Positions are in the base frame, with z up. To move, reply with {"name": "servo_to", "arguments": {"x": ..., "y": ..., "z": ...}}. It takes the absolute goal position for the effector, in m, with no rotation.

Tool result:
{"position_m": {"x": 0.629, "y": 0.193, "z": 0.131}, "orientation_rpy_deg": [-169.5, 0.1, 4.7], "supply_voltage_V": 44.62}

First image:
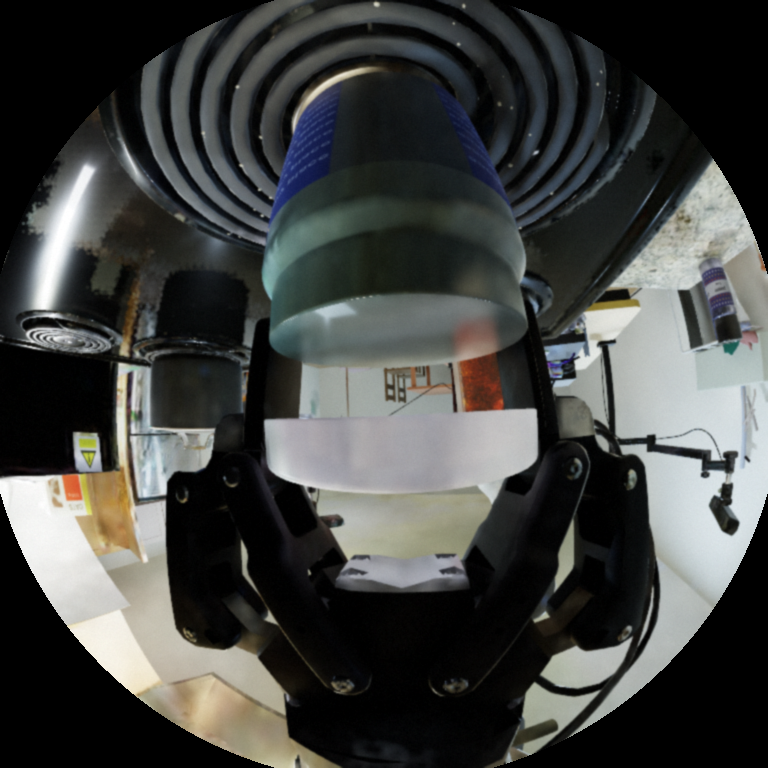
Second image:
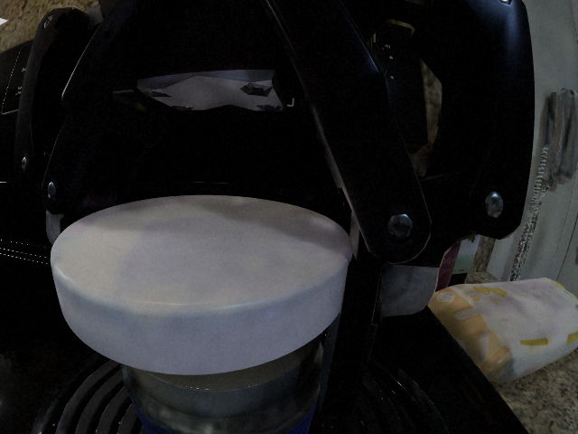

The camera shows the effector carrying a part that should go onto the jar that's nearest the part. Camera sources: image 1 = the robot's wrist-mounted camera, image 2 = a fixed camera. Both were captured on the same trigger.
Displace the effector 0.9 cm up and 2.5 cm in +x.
{"name": "servo_to", "arguments": {"x": 0.654, "y": 0.193, "z": 0.140}}
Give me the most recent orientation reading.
[-169.5, 0.1, 4.7]
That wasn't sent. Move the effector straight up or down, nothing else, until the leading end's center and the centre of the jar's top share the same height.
{"name": "servo_to", "arguments": {"x": 0.629, "y": 0.193, "z": 0.115}}
